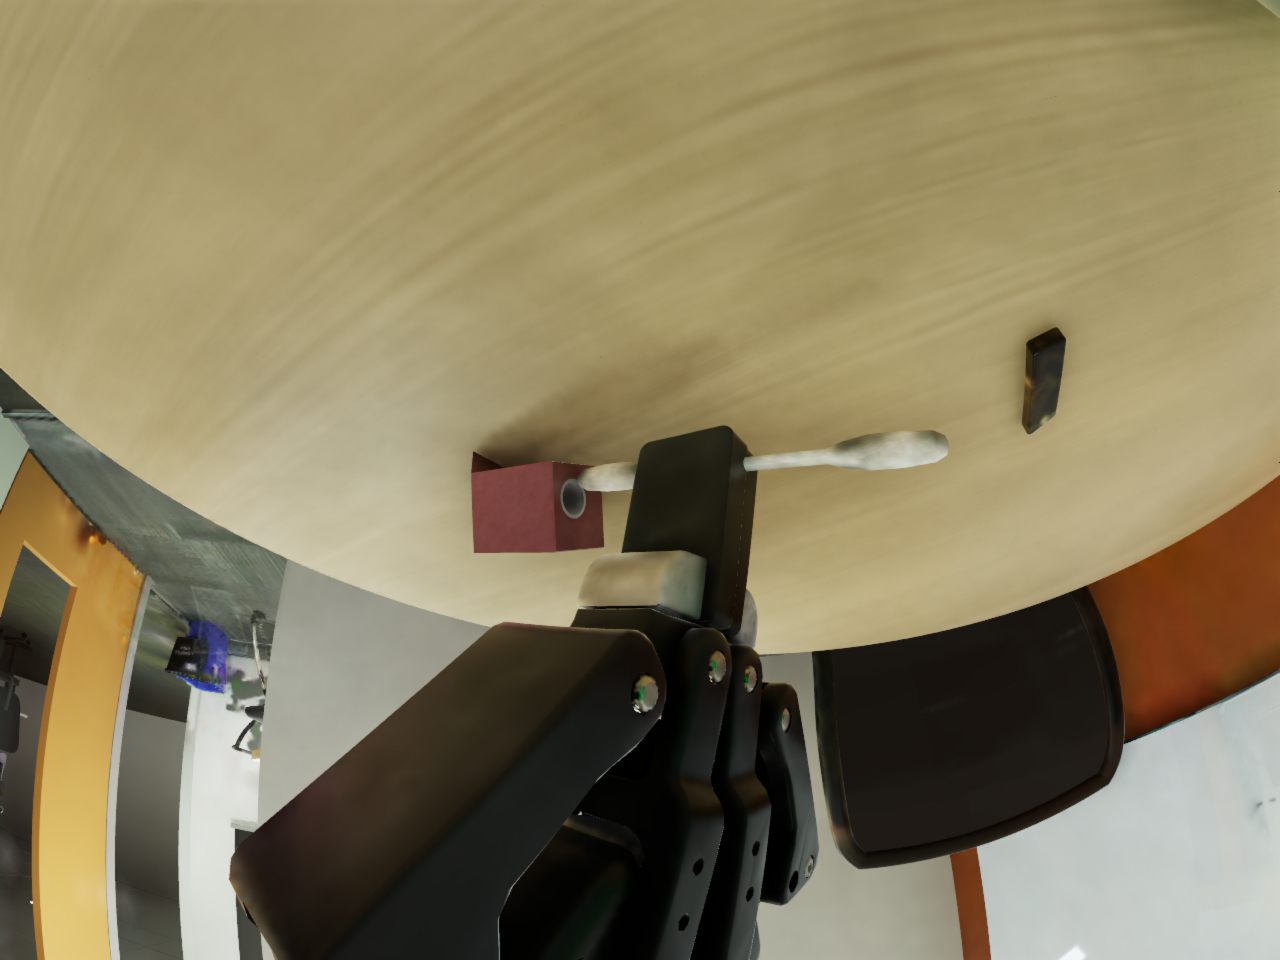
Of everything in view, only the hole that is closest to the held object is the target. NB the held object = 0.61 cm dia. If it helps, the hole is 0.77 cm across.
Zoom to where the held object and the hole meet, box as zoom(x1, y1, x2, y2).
zoom(530, 430, 650, 550)
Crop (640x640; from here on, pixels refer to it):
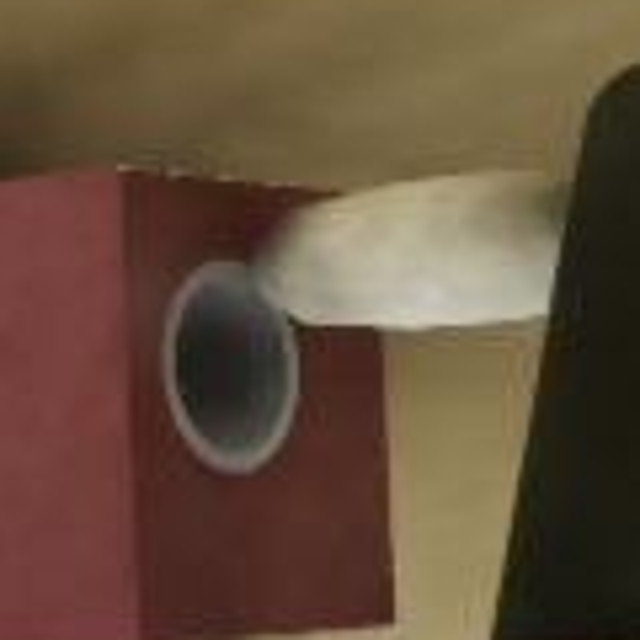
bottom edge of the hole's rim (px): [241, 454]
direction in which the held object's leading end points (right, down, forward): [-0.78, 0.07, 0.62]

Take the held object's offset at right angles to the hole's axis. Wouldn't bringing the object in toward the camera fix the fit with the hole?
Yes

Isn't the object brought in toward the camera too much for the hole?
No

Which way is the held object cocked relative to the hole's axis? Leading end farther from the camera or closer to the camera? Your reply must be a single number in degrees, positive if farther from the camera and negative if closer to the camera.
6
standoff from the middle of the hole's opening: 1 mm
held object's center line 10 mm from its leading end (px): [439, 251]
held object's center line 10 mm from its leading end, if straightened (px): [453, 247]

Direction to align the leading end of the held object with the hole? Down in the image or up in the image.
down

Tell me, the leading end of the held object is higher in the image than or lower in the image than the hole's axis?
higher
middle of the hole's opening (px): [232, 365]
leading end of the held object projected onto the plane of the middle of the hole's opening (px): [257, 269]
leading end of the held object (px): [270, 268]
